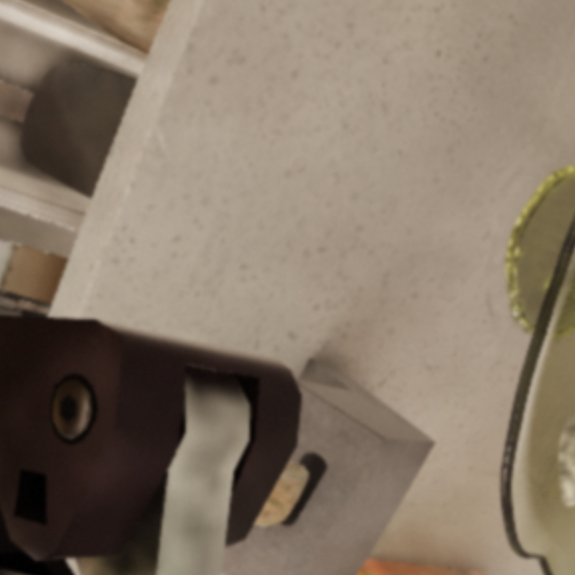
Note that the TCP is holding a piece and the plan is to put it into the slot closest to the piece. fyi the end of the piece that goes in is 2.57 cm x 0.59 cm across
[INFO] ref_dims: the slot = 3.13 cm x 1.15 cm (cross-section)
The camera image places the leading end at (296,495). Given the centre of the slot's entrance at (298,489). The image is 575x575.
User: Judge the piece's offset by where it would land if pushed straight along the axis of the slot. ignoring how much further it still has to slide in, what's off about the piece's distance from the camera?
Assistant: it's too close
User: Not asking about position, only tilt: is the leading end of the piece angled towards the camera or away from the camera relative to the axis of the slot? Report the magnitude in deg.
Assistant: towards, 6°
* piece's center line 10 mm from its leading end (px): (278,494)
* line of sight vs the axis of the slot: 30°
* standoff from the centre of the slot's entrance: 14.7 mm
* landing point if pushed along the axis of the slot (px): (316,494)
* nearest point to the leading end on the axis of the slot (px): (278,490)
